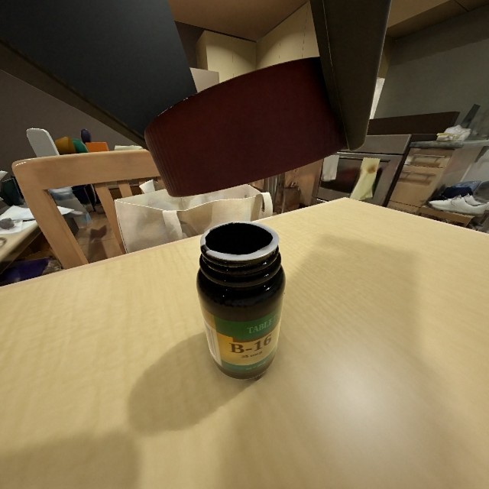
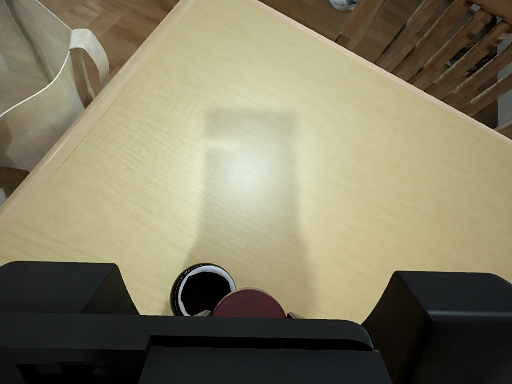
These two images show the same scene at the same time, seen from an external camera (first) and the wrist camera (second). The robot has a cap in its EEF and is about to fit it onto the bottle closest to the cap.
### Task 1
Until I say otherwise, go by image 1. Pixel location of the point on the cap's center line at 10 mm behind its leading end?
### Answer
[240, 118]
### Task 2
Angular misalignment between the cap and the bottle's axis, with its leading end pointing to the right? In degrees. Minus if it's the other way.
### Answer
14.4
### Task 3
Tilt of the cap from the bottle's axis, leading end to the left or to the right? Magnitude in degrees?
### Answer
14.4° right
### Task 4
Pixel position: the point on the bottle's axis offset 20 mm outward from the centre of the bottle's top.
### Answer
[238, 192]
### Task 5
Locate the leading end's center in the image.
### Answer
[252, 167]
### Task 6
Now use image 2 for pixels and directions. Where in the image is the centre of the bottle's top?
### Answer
[207, 294]
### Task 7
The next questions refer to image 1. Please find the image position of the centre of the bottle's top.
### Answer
[239, 236]
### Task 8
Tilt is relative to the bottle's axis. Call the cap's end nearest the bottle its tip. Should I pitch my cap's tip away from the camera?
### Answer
Yes.
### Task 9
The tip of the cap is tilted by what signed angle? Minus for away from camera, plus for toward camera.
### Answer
+2.4°
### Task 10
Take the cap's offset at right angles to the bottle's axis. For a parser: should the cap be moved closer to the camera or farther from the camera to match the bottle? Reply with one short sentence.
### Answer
It should be moved farther from the camera.
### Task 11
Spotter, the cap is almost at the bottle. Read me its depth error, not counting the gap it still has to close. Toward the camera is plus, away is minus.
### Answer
+25.4 mm
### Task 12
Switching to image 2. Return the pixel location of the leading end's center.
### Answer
[248, 327]
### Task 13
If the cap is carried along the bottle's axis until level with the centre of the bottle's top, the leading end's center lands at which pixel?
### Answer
[236, 324]
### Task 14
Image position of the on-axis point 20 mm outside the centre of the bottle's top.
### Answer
[211, 293]
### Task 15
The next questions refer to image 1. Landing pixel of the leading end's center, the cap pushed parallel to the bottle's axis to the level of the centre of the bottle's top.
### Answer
[251, 271]
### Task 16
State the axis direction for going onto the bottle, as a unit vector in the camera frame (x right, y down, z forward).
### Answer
[0.02, 0.86, 0.52]
